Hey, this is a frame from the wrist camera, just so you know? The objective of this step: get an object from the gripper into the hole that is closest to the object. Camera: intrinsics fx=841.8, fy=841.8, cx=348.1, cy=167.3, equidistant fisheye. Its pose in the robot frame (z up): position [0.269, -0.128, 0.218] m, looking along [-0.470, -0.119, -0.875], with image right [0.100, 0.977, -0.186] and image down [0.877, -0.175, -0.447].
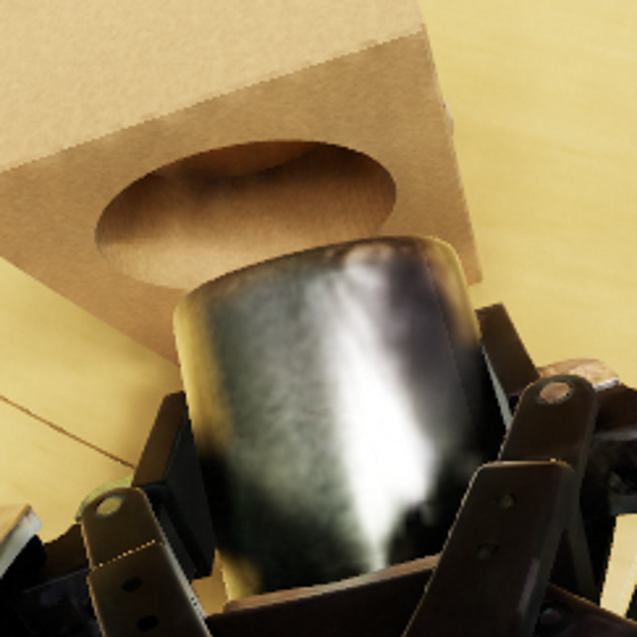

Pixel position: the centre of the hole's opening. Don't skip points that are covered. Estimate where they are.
x=248, y=225
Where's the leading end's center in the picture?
x=313, y=278
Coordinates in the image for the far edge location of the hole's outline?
x=263, y=283
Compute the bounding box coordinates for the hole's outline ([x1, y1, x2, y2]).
[95, 140, 395, 288]
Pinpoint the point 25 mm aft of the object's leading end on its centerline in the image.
x=343, y=402
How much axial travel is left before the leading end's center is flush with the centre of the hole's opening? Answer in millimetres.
10.9 mm
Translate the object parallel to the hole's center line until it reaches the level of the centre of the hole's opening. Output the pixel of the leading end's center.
x=302, y=229
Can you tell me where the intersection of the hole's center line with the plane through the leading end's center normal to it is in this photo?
x=257, y=276
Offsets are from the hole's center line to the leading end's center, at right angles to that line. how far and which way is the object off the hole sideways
10.4 mm right
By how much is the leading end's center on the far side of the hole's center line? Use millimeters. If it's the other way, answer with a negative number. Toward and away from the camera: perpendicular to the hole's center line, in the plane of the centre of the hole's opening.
6.4
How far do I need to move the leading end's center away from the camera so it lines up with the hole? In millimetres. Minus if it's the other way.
-6.4
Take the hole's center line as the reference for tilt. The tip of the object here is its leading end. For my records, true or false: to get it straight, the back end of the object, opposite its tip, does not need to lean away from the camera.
True
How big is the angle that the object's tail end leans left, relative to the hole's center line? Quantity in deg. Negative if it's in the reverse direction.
-1
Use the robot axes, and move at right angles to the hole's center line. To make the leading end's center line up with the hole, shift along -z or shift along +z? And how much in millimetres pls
8.1 mm +z
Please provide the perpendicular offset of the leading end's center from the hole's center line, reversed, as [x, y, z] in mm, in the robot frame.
[1.1, -9.0, 8.1]
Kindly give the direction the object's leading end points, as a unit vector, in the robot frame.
[-0.98, -0.10, 0.18]
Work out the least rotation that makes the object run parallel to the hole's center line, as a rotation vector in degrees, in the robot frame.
[1, -10, 1]
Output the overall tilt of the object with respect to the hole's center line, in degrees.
11
